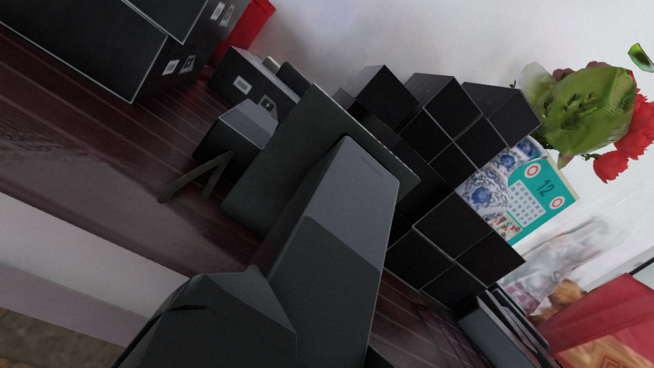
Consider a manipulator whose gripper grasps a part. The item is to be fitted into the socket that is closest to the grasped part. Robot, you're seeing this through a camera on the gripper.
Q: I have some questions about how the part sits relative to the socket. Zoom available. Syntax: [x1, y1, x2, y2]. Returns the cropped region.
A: [250, 78, 540, 368]
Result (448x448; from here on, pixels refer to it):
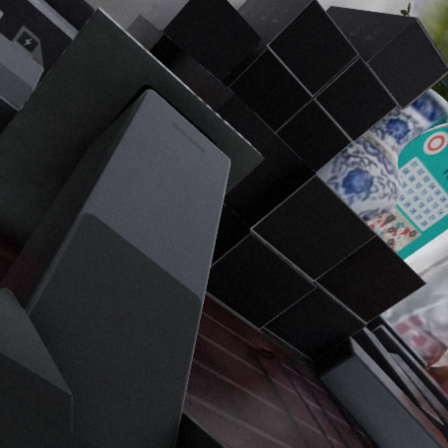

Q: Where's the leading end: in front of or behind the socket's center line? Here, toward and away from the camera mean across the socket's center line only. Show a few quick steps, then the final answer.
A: Leading end at (157, 150), socket at (150, 150)
Gap along the axis ≈ 14.8 mm
Pushed straight in, it lands at (153, 139)
Its miss has a component of 9.6 px toward the viewer
Scale that way ≈ 1.75 px/mm
Offset = 9.6 / 1.75 = 5.5 mm
=> in front

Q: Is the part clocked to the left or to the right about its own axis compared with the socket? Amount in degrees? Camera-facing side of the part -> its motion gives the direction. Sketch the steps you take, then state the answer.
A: Across its leading end, its midline runs from (118, 116) to (194, 182)
Matched to the socket, that would run from (119, 116) to (194, 183)
So it's rolled about 1° to the left
=> 1° left

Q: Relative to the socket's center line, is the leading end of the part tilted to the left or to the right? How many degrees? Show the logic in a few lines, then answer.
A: Leading end at (157, 150)
50 mm back along its center line: (124, 227)
If it were straight, that would be at (176, 204)
The difference has a component of 58.2 px to the left
At about 2.65 px/mm, that's 58.2 / 2.65 = 22.0 mm
Its rear end leans asin(22.0 / 50) = 26° that way, so its leading end points to the right
=> 26° right

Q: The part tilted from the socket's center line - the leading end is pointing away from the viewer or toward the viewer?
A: toward

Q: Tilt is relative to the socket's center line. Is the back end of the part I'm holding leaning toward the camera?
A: No.
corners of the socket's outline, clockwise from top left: (146, 81), (219, 145), (154, 209), (81, 156)
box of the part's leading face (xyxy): [92, 85, 232, 202]
